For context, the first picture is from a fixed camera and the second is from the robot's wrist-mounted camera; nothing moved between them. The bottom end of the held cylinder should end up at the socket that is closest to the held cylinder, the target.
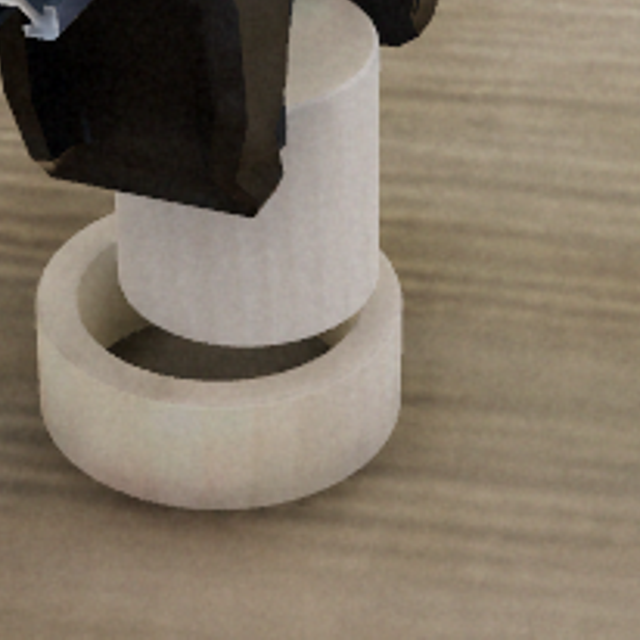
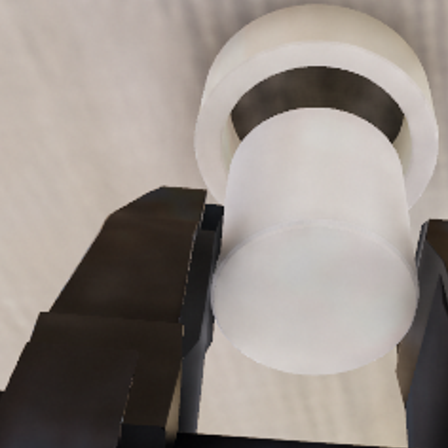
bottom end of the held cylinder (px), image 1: (248, 270)
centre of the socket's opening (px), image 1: (218, 291)
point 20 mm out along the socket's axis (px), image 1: (217, 142)
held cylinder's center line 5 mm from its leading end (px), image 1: (247, 233)
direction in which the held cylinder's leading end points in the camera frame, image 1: [0.04, 0.85, 0.52]
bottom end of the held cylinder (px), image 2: (316, 182)
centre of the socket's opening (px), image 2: (317, 152)
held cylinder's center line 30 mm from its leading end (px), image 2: (315, 303)
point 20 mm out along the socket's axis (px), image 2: (317, 225)
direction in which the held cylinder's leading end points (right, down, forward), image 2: [-0.03, -0.55, 0.83]
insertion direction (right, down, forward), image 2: [-0.03, -0.56, 0.82]
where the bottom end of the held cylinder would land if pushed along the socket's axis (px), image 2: (316, 169)
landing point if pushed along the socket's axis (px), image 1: (248, 298)

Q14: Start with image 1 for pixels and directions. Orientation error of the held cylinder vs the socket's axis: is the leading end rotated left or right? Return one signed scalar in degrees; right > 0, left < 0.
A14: +0.8

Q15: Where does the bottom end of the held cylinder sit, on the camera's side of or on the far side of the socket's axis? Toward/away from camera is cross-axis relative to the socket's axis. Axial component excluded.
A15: camera's side

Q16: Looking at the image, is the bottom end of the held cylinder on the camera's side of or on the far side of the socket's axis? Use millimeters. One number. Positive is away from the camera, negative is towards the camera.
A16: -1.2
